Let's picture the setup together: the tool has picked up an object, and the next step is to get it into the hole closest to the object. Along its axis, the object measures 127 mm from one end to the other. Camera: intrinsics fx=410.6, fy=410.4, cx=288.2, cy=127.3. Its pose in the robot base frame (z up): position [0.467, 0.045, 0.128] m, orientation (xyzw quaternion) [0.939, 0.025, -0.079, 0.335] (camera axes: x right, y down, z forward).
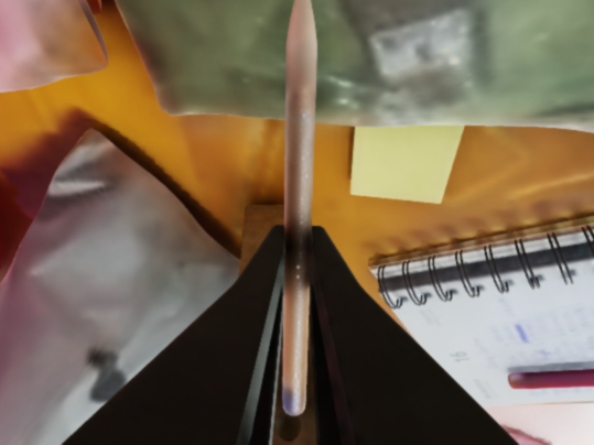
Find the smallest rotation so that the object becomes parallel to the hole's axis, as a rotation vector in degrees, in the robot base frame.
[22, 0, -3]
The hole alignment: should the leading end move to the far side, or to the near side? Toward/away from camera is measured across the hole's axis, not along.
Near side
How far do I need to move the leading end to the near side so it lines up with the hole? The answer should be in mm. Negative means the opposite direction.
3
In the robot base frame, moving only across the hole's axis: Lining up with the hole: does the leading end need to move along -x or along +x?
-x
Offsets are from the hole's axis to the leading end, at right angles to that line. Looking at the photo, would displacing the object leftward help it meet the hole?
Yes
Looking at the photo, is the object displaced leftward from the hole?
No
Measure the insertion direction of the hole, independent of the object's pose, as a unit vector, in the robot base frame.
[0.00, -1.00, 0.00]
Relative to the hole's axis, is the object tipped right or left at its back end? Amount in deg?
Right, 1°
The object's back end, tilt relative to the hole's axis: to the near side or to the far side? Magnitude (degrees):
Far side, 22°
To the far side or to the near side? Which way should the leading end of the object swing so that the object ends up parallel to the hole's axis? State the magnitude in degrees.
Far side, 22°
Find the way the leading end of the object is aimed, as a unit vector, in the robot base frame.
[0.04, -0.93, 0.37]
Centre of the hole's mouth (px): (288, 425)
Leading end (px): (294, 408)
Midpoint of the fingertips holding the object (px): (297, 242)
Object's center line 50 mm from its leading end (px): (296, 271)
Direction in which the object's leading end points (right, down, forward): [-0.01, 0.96, 0.29]
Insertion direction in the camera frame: [0.01, 0.77, 0.63]
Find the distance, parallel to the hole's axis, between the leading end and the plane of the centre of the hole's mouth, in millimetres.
Can't tell exactly from nearly end-on: roughly 0 to 12 mm. A side view would settle it.
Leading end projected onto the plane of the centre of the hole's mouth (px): (293, 412)
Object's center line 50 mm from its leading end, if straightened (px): (294, 335)
